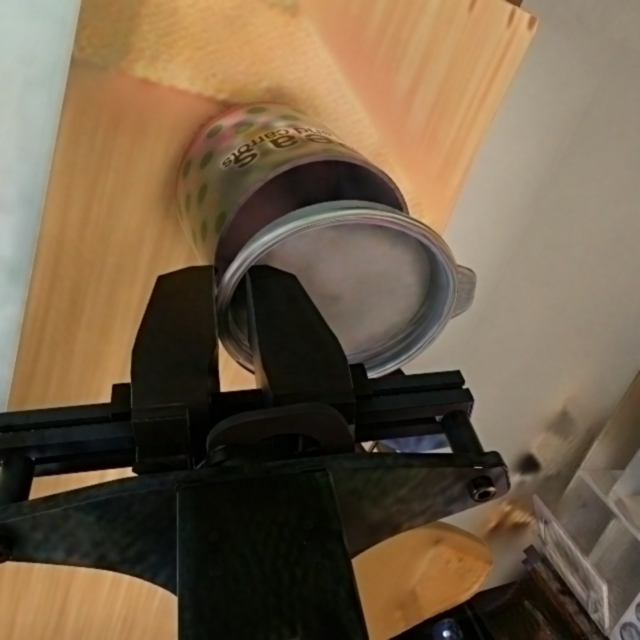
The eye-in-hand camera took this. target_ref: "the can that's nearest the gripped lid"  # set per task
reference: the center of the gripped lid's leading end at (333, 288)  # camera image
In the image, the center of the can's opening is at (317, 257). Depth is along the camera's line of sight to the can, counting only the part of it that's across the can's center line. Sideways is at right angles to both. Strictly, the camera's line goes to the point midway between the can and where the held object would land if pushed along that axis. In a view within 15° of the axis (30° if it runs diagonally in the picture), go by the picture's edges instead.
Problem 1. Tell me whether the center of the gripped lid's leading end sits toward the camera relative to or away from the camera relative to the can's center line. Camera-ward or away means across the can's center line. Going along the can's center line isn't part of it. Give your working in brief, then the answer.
Leading end at (333, 288), can at (317, 257)
Gap along the axis ≈ 20.7 mm
Pushed straight in, it lands at (306, 254)
Its miss has a component of 9.2 px toward the camera
Scale that way ≈ 2.78 px/mm
Offset = 9.2 / 2.78 = 3.3 mm
So: toward
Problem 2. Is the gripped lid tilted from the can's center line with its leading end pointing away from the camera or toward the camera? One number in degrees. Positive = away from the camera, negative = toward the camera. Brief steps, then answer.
Leading end at (333, 288)
10 mm back along its center line: (340, 314)
If it were straight, that would be at (348, 306)
The difference has a component of 1.9 px away from the camera
At about 2.94 px/mm, that's 1.9 / 2.94 = 0.6 mm
Its back end leans asin(0.6 / 10) = 3° that way, so its leading end points toward the camera
So: -3
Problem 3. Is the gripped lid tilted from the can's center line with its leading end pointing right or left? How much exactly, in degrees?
right, 17°
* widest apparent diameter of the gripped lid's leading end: 217 px
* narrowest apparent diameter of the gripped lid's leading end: 154 px
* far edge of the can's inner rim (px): (364, 316)
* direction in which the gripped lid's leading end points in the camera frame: [-0.16, -0.72, 0.68]
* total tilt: 17°
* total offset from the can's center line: 3.8 mm
